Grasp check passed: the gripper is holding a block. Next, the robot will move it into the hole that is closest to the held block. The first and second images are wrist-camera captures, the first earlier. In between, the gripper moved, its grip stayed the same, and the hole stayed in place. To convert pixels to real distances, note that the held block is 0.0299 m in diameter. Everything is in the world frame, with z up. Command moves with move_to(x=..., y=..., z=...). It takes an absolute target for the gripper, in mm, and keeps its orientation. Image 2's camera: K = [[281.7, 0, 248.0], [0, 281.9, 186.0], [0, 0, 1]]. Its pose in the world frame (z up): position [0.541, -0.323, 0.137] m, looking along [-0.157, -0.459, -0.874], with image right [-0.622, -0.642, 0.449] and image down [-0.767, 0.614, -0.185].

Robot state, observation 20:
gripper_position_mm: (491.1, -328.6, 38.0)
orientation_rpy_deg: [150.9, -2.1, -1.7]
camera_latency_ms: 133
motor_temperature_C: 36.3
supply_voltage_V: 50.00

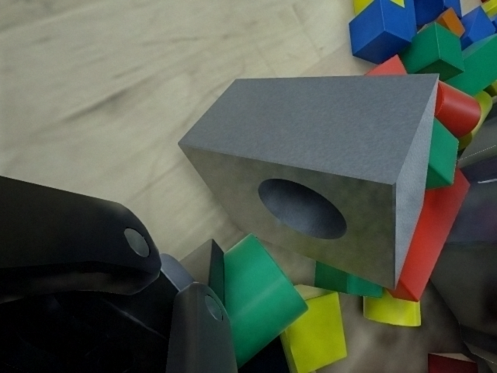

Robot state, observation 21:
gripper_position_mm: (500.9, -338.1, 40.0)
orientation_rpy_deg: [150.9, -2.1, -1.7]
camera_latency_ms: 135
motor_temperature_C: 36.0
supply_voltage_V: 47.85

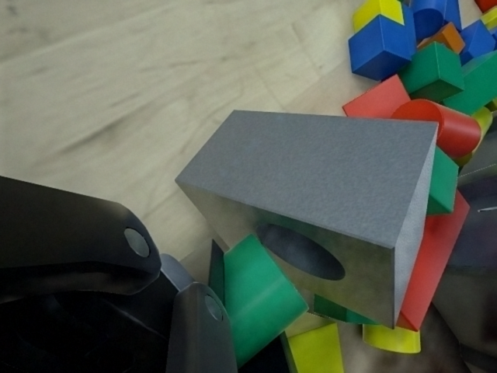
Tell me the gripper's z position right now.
40.0
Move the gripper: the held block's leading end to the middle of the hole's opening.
move_to(x=501.3, y=-345.2, z=43.8)
